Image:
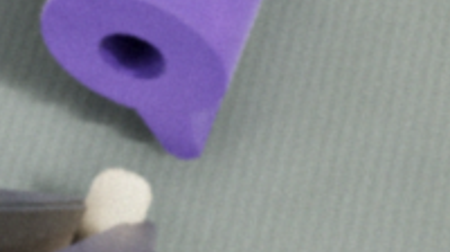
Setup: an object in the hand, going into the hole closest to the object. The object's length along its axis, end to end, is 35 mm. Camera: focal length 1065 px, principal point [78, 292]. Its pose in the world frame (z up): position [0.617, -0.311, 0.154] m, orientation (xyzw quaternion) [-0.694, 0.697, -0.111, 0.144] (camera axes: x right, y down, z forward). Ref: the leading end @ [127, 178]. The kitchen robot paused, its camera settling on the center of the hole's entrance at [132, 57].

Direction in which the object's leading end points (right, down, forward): [0.36, -0.88, 0.30]
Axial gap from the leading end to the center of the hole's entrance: 13.0 mm
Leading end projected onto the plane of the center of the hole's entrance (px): [159, 100]
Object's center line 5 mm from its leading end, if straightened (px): [114, 209]
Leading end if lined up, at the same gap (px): [97, 137]
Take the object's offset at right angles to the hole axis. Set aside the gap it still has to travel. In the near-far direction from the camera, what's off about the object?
It's too far from the camera.
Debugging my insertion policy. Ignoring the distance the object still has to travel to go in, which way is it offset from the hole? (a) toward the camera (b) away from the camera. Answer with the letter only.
b
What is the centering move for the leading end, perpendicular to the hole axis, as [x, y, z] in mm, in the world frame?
[1.5, 3.9, 8.8]
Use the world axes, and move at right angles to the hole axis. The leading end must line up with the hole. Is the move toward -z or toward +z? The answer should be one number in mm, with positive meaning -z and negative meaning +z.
-8.8
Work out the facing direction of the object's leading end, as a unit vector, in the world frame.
[0.93, -0.36, 0.02]
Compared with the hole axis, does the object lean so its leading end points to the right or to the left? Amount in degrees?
0 degrees
